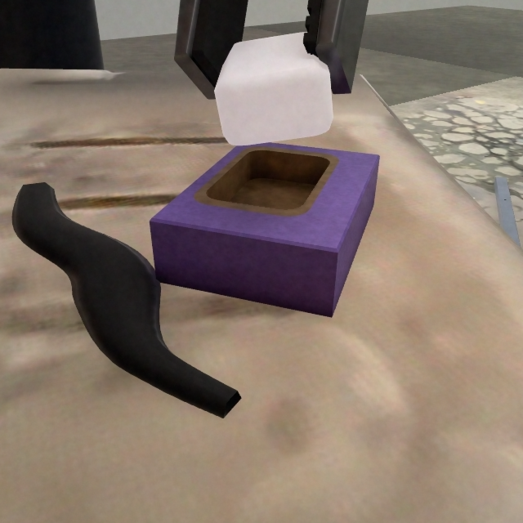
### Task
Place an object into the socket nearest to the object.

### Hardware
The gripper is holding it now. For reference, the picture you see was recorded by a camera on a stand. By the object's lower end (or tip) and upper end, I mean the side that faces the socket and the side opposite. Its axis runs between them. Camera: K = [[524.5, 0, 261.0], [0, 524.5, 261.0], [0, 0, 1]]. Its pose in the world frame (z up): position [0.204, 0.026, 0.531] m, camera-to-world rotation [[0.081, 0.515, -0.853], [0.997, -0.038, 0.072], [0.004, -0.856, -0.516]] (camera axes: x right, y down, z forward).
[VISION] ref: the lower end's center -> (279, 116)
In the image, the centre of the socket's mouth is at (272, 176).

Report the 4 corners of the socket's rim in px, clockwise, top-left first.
(199, 197), (252, 148), (333, 158), (298, 212)

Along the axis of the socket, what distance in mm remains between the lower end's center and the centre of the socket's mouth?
18.6 mm

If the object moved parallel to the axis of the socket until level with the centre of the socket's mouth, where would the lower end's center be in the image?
(277, 183)

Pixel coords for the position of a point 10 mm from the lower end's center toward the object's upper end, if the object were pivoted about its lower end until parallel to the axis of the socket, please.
(279, 76)

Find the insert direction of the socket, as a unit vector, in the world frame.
[0.00, 0.00, -1.00]

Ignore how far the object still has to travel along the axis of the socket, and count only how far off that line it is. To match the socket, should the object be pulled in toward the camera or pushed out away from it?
Pushed out

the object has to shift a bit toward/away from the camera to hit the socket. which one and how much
away, 5.0 mm

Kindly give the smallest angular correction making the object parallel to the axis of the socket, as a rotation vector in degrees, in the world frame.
[-9, -3, 0]

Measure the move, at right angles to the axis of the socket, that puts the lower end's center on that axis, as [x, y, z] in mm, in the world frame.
[-5.1, -1.0, 0.0]

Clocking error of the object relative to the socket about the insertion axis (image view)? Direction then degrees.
CCW 17 deg

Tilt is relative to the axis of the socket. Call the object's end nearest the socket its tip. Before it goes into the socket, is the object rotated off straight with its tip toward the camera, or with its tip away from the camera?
It's rotated with its tip away from the camera.

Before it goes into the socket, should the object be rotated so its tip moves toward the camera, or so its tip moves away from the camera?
It should be rotated so its tip moves toward the camera.

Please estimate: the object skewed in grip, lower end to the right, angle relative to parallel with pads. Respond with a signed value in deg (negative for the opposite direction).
0

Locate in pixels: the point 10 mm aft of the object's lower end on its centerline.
(273, 77)

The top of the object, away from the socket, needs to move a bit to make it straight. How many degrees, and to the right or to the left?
9° to the right

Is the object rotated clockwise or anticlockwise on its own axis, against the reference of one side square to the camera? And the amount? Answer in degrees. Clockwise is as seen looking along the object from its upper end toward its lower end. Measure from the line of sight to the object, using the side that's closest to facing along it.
3° clockwise

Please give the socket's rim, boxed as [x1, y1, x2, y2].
[199, 148, 333, 212]

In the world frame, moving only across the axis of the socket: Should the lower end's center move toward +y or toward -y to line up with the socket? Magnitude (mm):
1.0 mm -y
